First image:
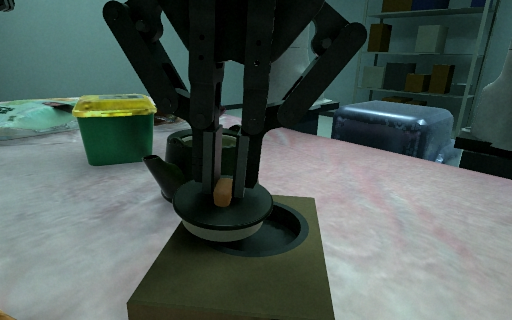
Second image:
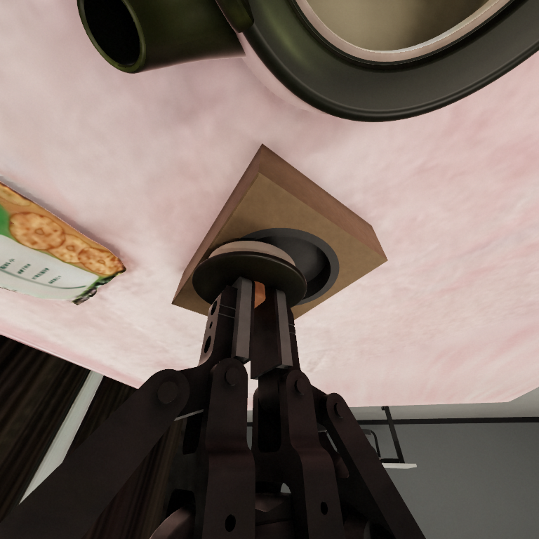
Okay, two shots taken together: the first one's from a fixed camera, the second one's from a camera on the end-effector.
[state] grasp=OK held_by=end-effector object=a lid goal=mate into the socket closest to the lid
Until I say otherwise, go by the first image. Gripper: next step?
Swing the lid's rear end 3° left and 6° away from the camera, pivoting on its leading end. Move the lid 17.6 mm right. Then guide it straight in.
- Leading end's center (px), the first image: [223, 216]
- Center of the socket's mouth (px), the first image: [251, 222]
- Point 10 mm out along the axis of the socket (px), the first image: [252, 208]
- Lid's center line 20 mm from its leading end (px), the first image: [224, 187]
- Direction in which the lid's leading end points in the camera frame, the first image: [-0.08, 0.91, 0.40]
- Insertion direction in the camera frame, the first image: [-0.03, 0.95, 0.31]
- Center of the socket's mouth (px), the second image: [279, 275]
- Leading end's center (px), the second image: [251, 270]
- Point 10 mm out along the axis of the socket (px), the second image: [279, 288]
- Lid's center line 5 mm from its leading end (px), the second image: [251, 277]
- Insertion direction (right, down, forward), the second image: [0.03, -0.74, 0.68]
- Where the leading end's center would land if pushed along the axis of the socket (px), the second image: [252, 265]
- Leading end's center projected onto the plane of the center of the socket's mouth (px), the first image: [223, 222]
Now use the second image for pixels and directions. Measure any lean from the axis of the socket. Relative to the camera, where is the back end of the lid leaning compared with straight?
Away from the camera
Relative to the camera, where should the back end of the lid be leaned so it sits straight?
Toward the camera
